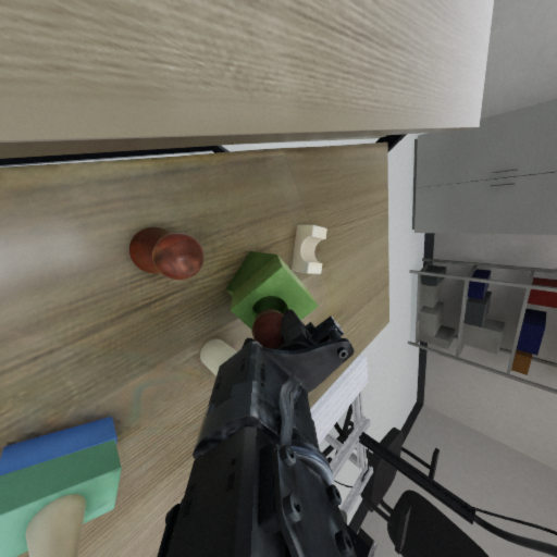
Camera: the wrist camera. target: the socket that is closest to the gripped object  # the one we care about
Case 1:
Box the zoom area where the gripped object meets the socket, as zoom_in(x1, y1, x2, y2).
zoom_in(230, 260, 340, 370)
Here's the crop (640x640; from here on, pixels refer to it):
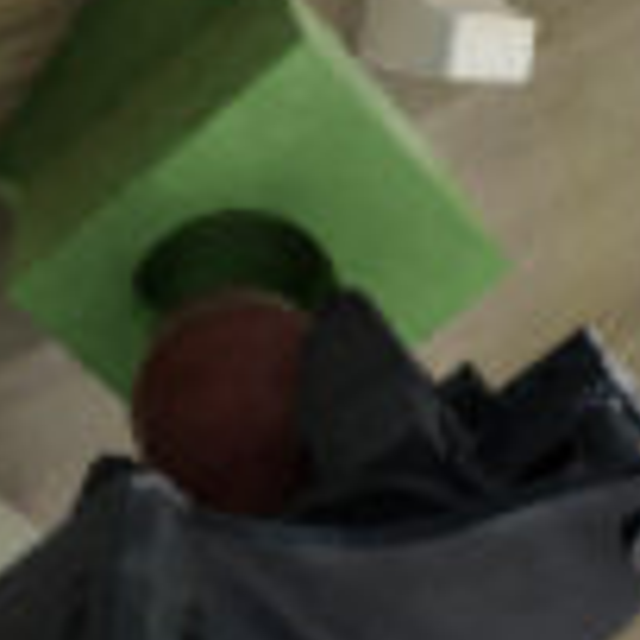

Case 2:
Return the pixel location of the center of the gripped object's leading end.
[223, 350]

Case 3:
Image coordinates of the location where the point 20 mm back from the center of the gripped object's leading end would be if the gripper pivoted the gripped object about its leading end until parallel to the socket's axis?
[234, 426]

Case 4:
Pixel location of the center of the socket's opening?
[234, 307]

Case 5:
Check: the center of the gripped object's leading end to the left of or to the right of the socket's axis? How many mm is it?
left, 2.7 mm

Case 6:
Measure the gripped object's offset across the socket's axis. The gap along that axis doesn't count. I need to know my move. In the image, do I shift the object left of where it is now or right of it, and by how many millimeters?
Right of it, 2.7 mm

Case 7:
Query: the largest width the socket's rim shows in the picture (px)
213 px

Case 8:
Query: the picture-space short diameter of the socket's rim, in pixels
189 px

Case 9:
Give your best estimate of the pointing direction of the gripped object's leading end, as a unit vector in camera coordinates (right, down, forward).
[-0.25, -0.53, 0.81]

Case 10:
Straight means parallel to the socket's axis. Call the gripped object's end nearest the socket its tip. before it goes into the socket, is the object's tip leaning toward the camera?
yes

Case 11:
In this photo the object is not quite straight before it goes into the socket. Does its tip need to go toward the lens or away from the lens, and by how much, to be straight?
Away from the lens, 14°

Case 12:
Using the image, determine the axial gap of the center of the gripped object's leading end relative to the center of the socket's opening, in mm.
7.3 mm

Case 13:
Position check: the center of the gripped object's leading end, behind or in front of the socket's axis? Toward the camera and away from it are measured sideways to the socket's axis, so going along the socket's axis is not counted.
behind

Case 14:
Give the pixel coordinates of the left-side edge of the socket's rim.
[129, 324]

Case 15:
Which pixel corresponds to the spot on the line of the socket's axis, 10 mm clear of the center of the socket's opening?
[240, 339]

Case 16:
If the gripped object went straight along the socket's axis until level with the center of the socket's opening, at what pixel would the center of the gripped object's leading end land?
[220, 326]
